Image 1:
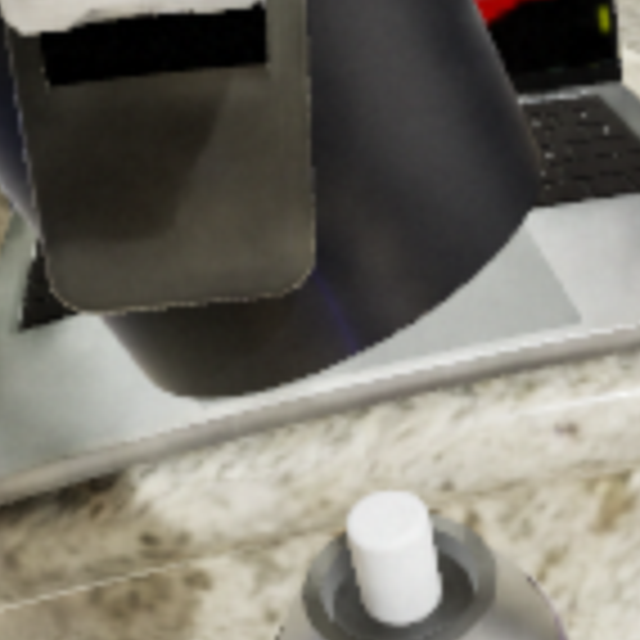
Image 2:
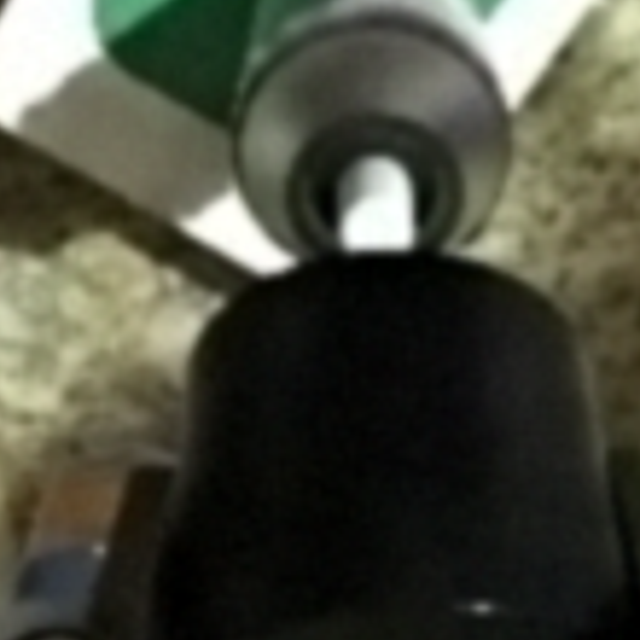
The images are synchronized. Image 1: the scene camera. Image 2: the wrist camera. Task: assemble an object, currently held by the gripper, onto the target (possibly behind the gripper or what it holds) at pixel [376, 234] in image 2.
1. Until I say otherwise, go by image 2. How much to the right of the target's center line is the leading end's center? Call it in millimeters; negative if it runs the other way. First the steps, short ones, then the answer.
Leading end at (387, 390), target at (376, 234)
Gap along the axis ≈ 44.4 mm
Pushed straight on, it lands at (379, 235)
Its miss has a component of 3.0 px to the right
Scale that way ≈ 6.39 px/mm
Offset = 3.0 / 6.39 = 0.5 mm
Answer: 0.5

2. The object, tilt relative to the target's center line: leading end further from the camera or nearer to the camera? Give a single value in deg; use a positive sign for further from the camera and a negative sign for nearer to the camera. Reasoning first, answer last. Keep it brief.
Leading end at (387, 390)
30 mm back along its center line: (395, 593)
If it were straight, that would be at (397, 540)
The difference has a component of 59.9 px further from the camera
At about 6.75 px/mm, that's 59.9 / 6.75 = 8.9 mm
Its back end leans asin(8.9 / 30) = 17° that way, so its leading end points nearer to the camera
Answer: -17
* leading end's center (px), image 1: (330, 242)
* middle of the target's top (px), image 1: (385, 515)
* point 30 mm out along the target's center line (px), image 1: (350, 341)
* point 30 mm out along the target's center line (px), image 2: (381, 332)
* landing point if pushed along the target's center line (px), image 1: (384, 517)
